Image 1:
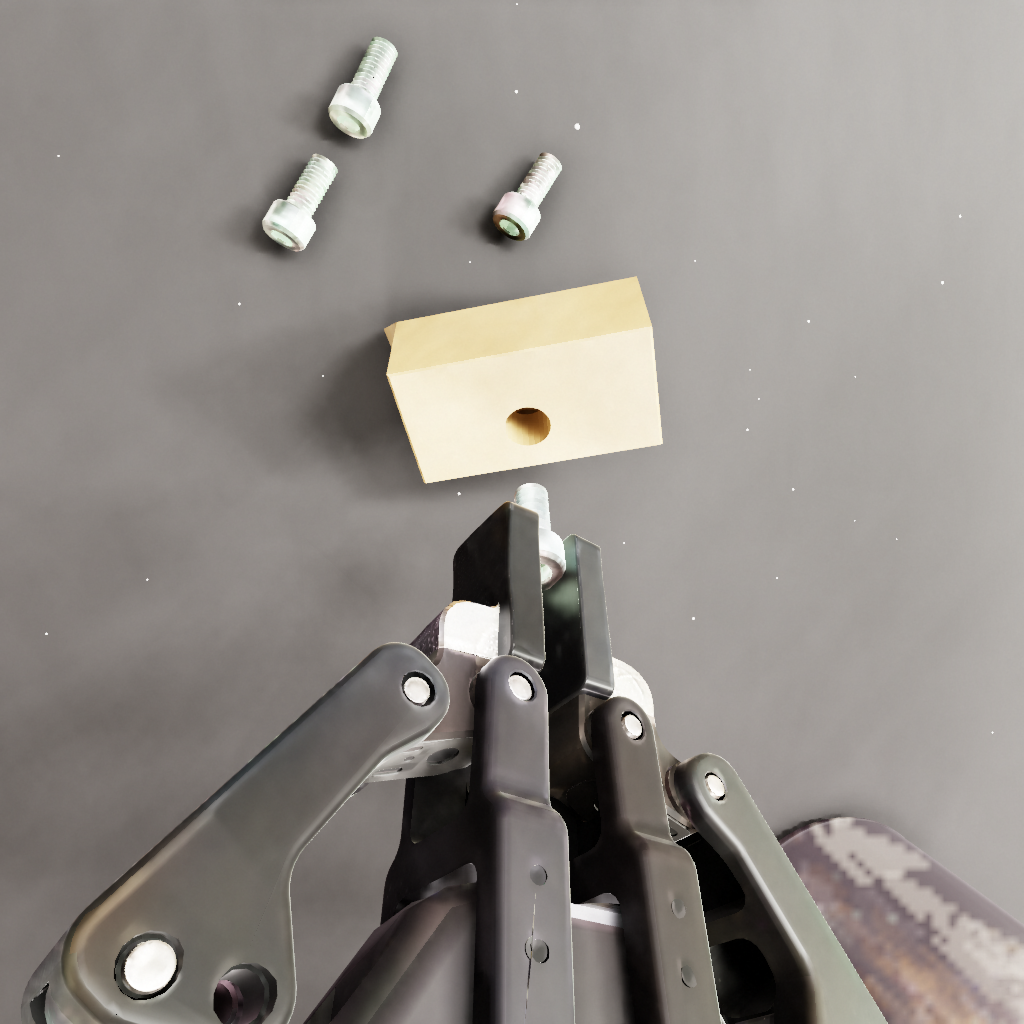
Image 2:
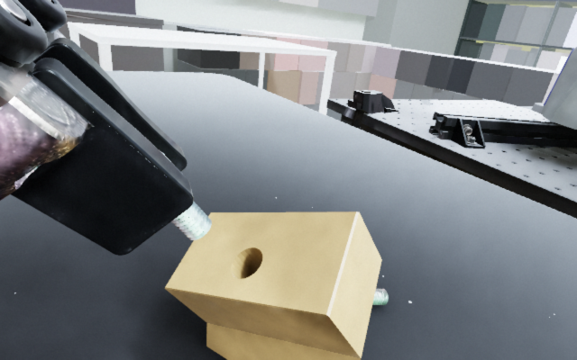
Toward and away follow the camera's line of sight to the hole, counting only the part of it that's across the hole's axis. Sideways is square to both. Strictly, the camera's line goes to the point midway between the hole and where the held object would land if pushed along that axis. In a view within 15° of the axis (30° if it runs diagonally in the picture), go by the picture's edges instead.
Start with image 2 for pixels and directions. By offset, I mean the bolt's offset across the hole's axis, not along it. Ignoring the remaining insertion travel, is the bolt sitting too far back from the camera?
No.
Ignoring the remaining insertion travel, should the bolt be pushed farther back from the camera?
Yes.
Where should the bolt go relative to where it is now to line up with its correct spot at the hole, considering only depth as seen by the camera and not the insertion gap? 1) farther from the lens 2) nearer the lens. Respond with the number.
1
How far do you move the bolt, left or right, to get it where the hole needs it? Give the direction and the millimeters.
3.3 mm right
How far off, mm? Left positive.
3.3 mm
